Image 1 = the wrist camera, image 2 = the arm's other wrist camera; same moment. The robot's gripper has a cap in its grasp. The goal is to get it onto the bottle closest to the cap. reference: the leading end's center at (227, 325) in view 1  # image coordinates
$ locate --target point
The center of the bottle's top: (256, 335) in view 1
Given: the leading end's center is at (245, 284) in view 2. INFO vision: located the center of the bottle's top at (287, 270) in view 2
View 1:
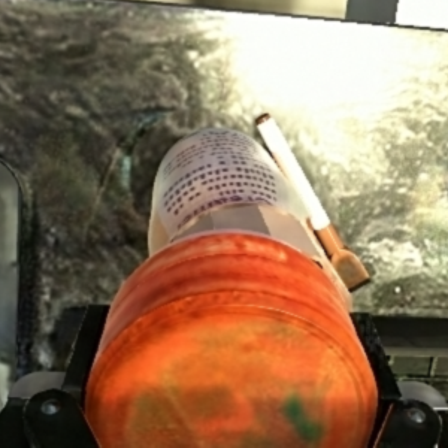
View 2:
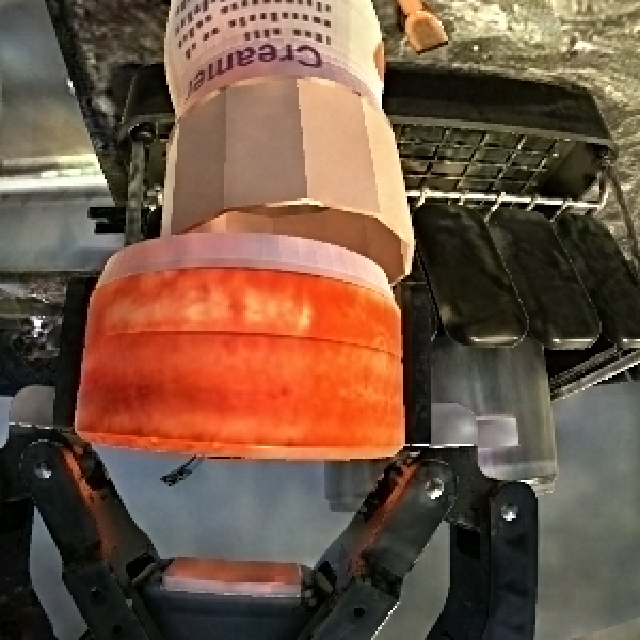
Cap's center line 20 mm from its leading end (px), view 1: (229, 371)
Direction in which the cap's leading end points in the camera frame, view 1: [-0.03, -0.37, 0.93]
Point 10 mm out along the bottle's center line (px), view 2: (289, 307)
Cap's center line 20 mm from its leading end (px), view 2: (241, 369)
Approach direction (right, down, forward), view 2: [0.00, -0.92, 0.39]
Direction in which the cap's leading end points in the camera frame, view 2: [0.05, -0.97, 0.25]
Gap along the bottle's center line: 0.007 m
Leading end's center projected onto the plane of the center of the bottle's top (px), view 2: (245, 257)
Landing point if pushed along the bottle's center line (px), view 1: (225, 314)

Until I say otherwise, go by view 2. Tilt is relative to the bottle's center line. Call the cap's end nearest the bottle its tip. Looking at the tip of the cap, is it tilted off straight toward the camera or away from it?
Toward

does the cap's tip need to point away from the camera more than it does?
yes

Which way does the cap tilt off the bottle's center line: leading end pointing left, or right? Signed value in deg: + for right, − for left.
+3

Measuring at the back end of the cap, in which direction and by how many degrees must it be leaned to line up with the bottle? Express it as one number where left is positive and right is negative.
-3°

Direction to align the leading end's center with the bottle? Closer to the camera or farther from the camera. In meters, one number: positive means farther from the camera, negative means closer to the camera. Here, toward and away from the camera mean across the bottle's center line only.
+0.007

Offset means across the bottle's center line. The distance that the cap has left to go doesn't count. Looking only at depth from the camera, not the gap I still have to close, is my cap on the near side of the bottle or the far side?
It's on the near side.

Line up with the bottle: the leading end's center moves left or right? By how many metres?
0.010 m right

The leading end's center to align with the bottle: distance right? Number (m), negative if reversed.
+0.010

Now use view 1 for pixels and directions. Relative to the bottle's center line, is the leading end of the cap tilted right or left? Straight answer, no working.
Right

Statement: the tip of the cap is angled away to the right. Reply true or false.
true
